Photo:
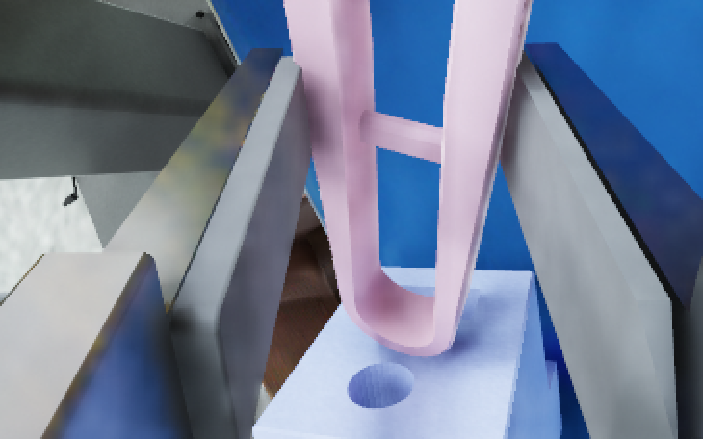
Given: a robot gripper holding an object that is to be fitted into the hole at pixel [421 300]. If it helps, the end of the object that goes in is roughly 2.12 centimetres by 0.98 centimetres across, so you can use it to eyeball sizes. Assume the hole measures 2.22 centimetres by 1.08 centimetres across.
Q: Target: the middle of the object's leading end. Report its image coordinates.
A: (404, 326)

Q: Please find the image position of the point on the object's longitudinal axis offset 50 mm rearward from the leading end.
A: (405, 99)

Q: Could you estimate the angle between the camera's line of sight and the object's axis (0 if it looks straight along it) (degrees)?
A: 31 degrees

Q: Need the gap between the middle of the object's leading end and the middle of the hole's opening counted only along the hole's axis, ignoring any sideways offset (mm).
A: 3.7 mm

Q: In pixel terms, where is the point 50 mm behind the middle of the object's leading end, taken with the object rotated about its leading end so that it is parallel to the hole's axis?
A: (361, 42)

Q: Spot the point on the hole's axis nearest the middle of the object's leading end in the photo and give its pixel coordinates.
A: (418, 283)

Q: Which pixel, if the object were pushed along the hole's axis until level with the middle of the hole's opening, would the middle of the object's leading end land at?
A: (407, 346)

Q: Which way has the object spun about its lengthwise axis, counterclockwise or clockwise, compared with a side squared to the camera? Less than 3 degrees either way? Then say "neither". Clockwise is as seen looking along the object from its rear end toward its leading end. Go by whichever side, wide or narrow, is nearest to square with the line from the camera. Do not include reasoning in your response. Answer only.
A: Clockwise

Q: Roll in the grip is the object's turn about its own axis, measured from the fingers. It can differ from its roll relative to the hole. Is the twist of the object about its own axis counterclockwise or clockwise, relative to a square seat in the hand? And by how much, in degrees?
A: Clockwise, 22 degrees

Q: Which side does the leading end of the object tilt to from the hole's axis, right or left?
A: Left

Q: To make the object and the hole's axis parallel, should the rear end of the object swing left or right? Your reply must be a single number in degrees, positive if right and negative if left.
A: -6

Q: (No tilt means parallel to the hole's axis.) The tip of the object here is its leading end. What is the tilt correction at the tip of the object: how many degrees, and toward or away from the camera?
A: 28° toward the camera

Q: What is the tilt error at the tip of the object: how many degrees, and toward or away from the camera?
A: 28° away from the camera

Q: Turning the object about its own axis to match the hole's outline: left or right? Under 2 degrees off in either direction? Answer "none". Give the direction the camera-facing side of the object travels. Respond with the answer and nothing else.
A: Right

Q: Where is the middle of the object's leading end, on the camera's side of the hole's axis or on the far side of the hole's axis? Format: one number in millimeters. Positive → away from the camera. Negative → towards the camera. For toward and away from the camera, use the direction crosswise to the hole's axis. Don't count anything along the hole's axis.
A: -14.2

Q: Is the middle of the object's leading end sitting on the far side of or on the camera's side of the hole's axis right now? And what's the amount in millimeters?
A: Camera's side, 14.2 mm

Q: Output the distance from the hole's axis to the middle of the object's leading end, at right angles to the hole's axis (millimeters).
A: 14.7 mm
